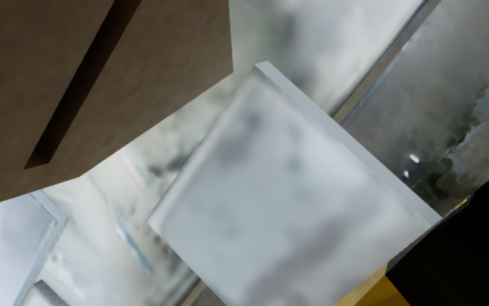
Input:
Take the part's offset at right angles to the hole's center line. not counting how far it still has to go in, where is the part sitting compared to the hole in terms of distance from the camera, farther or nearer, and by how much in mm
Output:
farther, 6.8 mm
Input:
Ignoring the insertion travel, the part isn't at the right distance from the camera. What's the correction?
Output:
Bring it closer to the camera.
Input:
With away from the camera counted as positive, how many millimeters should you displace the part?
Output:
-6.8 mm
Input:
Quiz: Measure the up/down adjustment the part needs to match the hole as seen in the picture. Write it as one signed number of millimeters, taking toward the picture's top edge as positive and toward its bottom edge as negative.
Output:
-4.8 mm
